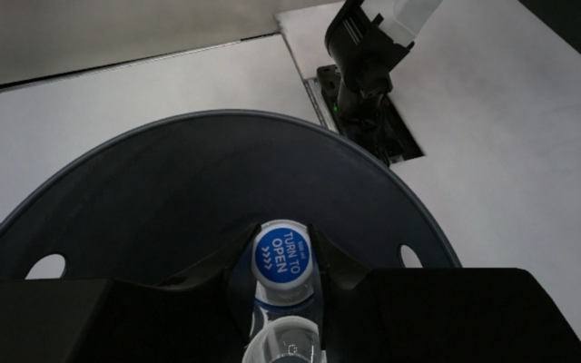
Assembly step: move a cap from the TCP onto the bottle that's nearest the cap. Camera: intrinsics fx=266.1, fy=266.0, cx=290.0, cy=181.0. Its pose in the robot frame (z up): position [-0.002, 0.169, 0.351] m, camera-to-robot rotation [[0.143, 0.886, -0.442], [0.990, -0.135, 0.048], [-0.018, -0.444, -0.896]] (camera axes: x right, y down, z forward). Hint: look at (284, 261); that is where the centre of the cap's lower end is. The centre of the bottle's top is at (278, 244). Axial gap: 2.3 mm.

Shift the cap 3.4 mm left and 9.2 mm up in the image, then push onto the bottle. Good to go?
Yes. It's already straight, so go ahead.
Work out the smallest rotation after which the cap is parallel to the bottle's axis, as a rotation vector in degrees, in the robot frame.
[-1, 1, 0]
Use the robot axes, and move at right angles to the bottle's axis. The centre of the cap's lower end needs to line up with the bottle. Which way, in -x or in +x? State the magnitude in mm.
-x, 9.5 mm
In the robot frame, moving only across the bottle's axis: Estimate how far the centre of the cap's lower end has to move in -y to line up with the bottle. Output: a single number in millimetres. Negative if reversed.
2.1
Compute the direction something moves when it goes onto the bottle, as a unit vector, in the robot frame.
[0.00, 0.00, -1.00]
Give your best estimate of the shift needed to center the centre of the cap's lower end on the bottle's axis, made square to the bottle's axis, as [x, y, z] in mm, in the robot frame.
[-9.5, -2.1, 0.0]
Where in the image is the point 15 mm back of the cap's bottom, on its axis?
(282, 254)
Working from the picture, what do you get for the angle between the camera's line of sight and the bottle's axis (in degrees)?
14°
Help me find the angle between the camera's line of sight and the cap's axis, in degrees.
11°
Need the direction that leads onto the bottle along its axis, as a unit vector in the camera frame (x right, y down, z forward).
[0.02, 0.44, 0.90]
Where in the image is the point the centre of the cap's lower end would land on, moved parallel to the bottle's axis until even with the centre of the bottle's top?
(284, 261)
